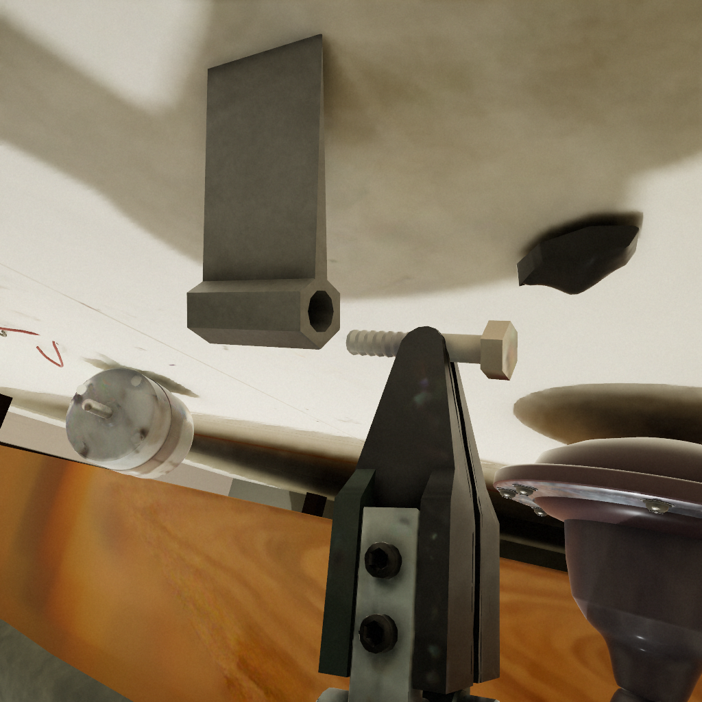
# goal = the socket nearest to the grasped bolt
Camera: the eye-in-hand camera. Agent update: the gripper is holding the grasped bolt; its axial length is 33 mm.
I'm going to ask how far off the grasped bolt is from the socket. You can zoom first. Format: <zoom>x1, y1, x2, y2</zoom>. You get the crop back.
<zoom>260, 240, 490, 470</zoom>
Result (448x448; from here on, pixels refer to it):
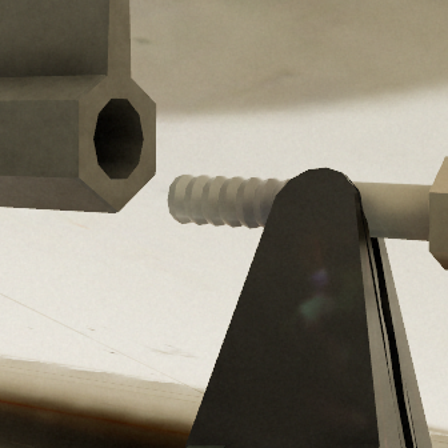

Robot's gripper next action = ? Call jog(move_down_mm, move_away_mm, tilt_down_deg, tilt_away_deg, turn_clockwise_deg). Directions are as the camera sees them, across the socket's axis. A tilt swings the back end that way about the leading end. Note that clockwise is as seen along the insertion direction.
jog(-6.3, 0.0, -1, -4, 0)

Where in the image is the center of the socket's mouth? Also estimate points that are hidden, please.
(119, 139)

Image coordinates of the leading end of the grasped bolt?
(178, 198)

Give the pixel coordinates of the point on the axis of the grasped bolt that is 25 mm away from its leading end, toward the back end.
(400, 211)

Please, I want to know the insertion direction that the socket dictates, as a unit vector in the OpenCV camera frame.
[-0.82, -0.05, 0.56]

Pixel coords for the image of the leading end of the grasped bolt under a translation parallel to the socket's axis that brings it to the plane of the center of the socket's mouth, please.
(117, 195)
